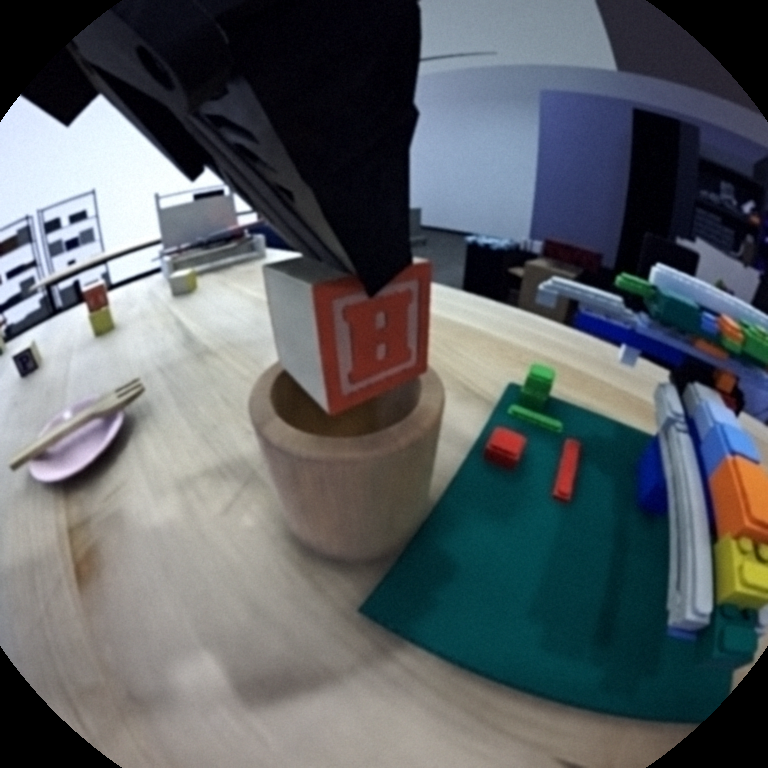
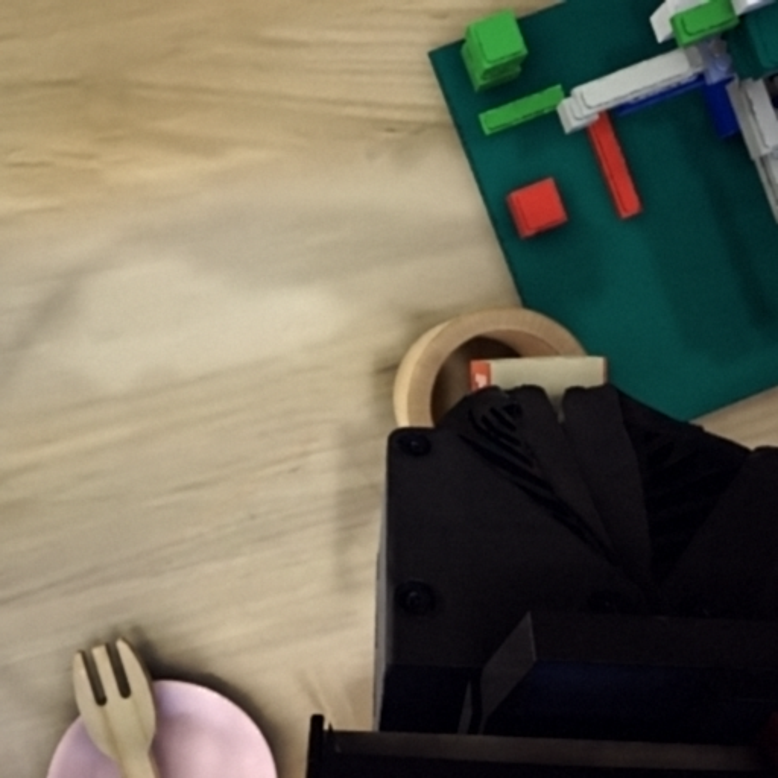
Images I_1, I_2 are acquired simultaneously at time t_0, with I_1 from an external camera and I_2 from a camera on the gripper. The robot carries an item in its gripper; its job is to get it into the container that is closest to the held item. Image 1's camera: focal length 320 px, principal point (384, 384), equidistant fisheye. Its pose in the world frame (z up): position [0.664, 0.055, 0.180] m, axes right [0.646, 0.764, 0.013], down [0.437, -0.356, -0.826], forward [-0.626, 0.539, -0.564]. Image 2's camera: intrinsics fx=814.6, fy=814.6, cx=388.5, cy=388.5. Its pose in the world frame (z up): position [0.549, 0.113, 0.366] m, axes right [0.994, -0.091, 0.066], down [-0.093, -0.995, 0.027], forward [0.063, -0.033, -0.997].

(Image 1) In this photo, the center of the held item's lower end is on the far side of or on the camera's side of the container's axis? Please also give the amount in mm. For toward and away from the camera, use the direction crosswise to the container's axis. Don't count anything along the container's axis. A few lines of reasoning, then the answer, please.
Image 1: leading end at (349, 367), container at (345, 383)
Image 2: leading end at (525, 408), container at (505, 404)
Let g be the gap along the axis, d the offset away from image 1's camera, and s the offset to the right in image 1
s ≈ 1.3 mm
In image 1 it looks 4.4 mm out along the axis: 0.83 g + 0.56 d = 4.4
In image 2 it looks 5.8 mm out along the axis: 0.21 g - 0.94 d + 0.25 s = 5.8
Solving: g = 8.0 mm, d = -4.0 mm
So: Camera's side, 4.0 mm
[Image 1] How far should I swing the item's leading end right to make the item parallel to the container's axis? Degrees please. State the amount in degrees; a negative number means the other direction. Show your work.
Leading end at (349, 367)
20 mm back along its center line: (343, 295)
If it were straight, that would be at (346, 296)
The difference has a component of 2.8 px left
At about 4.17 px/mm, that's 2.8 / 4.17 = 0.7 mm
Its back end leans asin(0.7 / 20) = 2° that way, so its leading end points right
So: -2
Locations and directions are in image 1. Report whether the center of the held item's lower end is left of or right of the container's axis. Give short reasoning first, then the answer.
Leading end at (349, 367), container at (345, 383)
Gap along the axis ≈ 8.0 mm
Pushed straight in, it lands at (350, 391)
Its miss has a component of 4.5 px right
Scale that way ≈ 3.47 px/mm
Offset = 4.5 / 3.47 = 1.3 mm
So: Right
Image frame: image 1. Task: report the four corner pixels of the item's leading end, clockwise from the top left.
(279, 363), (361, 334), (427, 371), (330, 417)
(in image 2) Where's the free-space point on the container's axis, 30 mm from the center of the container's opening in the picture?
(529, 410)
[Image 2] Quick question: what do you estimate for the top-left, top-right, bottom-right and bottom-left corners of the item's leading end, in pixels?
(470, 360), (575, 355), (578, 455), (475, 461)
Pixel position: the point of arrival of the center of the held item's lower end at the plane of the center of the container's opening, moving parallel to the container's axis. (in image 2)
(518, 407)
